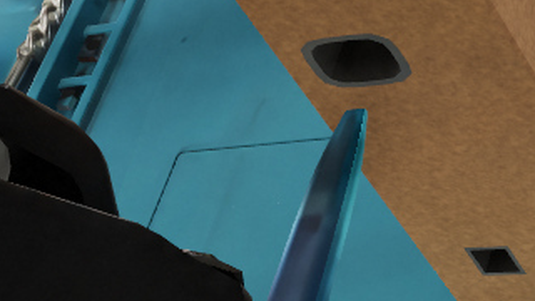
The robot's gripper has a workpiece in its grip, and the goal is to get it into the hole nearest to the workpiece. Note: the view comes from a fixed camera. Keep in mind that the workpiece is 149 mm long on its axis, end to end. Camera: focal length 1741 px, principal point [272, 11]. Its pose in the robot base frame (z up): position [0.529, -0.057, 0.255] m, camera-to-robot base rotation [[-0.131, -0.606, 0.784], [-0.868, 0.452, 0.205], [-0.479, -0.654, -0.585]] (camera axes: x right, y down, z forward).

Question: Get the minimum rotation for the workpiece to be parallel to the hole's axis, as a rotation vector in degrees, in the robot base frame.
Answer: [1, 1, 0]

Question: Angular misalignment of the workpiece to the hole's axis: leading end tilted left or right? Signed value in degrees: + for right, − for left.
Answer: -1

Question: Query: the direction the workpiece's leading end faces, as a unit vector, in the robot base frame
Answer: [0.88, -0.47, 0.03]

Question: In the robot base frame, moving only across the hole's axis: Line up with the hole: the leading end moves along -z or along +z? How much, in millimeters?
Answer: 3 mm +z

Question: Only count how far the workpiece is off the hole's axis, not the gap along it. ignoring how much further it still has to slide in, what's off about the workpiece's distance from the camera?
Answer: it's too far

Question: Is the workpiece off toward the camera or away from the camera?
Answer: away from the camera
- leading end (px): [356, 111]
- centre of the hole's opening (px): [355, 61]
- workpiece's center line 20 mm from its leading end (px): [319, 229]
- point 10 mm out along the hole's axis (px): [336, 115]
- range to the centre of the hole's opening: 25.1 cm
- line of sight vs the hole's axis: 54 deg
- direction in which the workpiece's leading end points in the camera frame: [0.28, -0.76, 0.58]

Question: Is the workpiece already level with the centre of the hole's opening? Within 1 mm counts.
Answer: no
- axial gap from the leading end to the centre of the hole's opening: 7 mm
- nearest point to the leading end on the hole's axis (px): [342, 100]
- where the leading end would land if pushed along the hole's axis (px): [369, 72]
